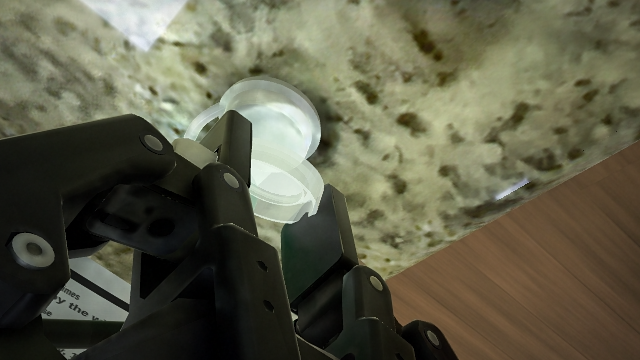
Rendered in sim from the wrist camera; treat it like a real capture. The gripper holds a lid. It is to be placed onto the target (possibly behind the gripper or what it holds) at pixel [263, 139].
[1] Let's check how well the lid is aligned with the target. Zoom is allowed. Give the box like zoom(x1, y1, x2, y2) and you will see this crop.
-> zoom(160, 80, 370, 290)
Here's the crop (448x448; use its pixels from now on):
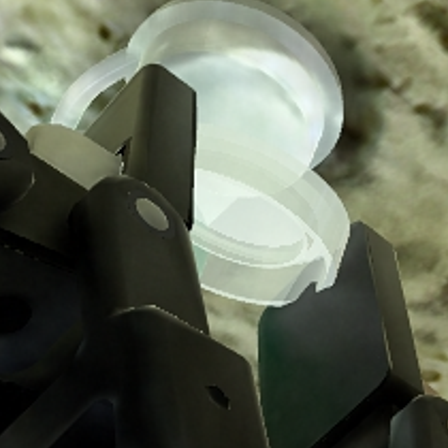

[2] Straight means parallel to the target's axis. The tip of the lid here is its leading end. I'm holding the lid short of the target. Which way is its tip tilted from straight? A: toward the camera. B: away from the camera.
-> A

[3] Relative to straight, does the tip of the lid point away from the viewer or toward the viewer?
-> toward

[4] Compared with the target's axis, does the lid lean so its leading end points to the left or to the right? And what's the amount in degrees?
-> 4° right

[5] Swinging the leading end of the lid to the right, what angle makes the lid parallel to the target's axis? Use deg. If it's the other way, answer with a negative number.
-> -4

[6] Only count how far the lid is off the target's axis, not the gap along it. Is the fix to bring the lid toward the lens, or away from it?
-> Toward the lens, 1 mm.

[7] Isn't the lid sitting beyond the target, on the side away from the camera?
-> Yes
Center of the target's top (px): (220, 127)
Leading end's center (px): (239, 195)
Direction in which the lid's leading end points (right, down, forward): [0.33, -0.80, 0.49]
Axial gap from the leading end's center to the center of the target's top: 10 mm
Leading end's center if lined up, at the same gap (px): (201, 172)
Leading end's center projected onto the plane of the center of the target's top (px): (256, 150)
